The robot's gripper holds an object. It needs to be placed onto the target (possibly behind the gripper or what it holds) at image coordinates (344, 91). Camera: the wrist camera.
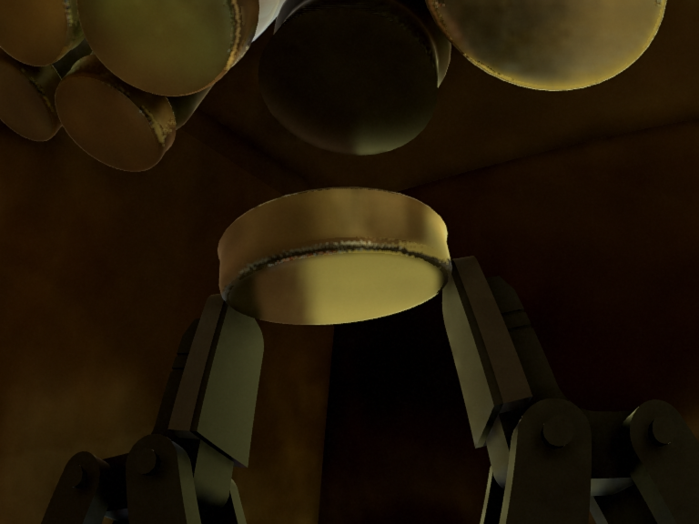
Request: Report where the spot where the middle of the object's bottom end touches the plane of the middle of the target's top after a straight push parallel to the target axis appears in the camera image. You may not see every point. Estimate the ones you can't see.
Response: [357, 152]
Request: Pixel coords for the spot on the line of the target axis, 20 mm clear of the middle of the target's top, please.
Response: [325, 148]
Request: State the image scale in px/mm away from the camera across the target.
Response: 3.3
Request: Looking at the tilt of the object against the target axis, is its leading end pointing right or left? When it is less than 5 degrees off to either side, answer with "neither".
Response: Left
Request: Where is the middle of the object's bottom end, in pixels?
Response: [333, 253]
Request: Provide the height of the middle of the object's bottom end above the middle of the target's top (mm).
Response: 32.3 mm
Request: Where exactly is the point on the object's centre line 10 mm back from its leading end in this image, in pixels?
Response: [337, 295]
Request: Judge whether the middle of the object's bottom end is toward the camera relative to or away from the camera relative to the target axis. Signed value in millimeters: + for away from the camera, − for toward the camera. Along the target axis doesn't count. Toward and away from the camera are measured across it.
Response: 19.1
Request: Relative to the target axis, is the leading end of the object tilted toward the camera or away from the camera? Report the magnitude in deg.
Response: 0 degrees
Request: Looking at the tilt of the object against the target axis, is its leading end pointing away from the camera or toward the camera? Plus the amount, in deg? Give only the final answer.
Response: 0 degrees
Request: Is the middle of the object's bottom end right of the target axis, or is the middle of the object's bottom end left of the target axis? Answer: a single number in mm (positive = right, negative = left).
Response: 7.3
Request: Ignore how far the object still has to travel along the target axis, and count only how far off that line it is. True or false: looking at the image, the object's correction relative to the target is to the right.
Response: False
